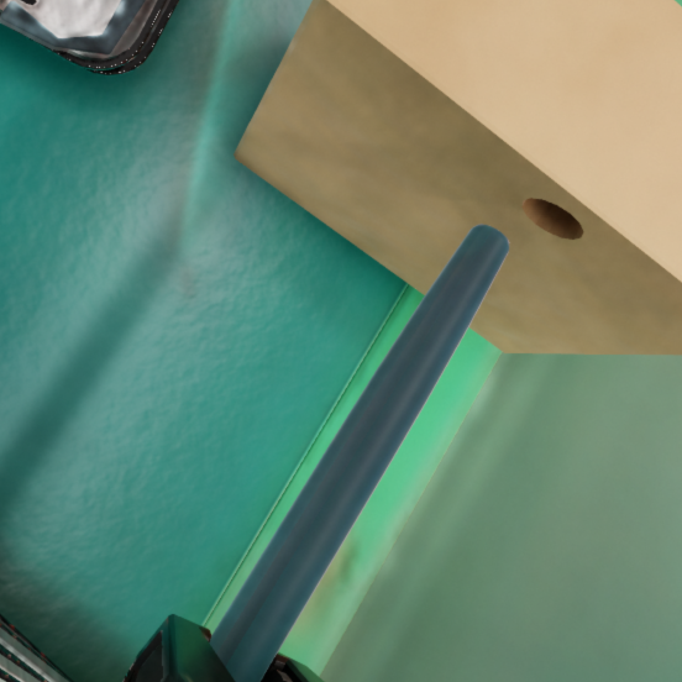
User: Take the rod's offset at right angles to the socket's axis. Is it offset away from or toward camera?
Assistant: Toward
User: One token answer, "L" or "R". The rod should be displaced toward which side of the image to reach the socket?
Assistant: R
